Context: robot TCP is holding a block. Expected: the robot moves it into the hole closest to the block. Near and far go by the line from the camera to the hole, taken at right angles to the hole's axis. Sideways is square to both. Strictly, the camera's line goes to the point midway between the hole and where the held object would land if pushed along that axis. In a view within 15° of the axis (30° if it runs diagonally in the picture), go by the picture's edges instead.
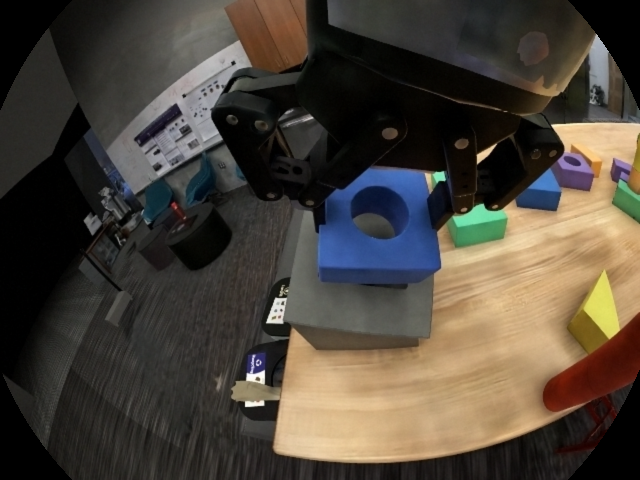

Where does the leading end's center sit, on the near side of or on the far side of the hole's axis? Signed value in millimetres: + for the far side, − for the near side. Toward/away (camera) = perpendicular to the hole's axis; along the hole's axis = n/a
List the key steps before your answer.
Leading end at [370, 235], hole at [367, 241]
Gap along the axis ≈ 25.4 mm
Pushed straight in, it lands at [365, 246]
Its miss has a component of 5.2 px to the near side
Scale that way ≈ 1.06 px/mm
Offset = 5.2 / 1.06 = 4.9 mm
Final answer: -4.9

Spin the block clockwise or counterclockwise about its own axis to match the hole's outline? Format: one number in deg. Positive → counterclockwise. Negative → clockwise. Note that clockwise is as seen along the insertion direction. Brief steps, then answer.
Across its leading end, its midline runs from [321, 234] to [416, 237]
Matched to the hole, that would run from [321, 229] to [416, 242]
So it's rolled about 6° counterclockwise
Final answer: -6

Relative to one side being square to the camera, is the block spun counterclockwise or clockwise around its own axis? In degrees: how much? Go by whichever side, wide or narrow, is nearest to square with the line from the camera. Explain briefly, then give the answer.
Across its leading end, its midline runs from [321, 234] to [416, 237]
Square to the camera, that would run from [325, 217] to [415, 254]
So it's rolled about 22° counterclockwise
Final answer: counterclockwise, 22°

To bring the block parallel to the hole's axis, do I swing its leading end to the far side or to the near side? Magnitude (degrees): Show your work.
If it were straight, the block would be seen about 24° from end-on
It's seen about 26° from end-on
Its rear end leans 26 - 24 = 2° to the far side, so its leading end points to the near side
Final answer: far side, 2°

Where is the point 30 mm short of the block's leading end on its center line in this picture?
[377, 217]

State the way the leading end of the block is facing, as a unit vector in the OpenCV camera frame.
[0.03, 0.39, 0.92]

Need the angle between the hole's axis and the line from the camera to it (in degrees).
23°

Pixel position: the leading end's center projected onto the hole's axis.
[372, 230]
